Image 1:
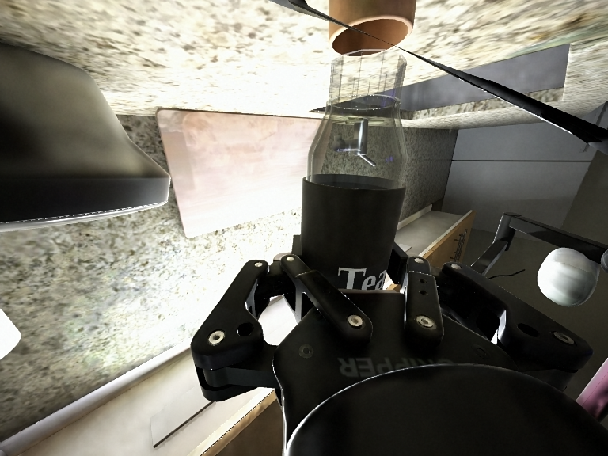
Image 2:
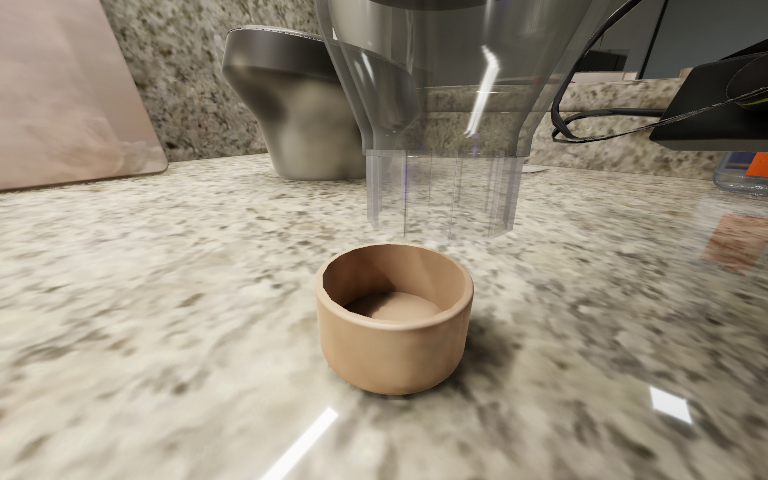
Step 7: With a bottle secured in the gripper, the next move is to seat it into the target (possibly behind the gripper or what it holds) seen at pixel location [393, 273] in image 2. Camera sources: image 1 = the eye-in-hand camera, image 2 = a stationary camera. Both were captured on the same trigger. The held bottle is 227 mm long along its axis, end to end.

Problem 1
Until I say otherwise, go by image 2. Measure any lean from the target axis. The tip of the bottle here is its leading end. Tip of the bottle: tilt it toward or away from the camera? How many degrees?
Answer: Away, 5.2°
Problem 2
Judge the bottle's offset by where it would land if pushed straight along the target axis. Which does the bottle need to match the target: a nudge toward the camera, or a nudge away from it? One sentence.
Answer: It needs a nudge toward the camera.
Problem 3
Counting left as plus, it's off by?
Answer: -11.7 mm
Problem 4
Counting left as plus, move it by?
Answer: 11.7 mm
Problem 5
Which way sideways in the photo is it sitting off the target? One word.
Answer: right
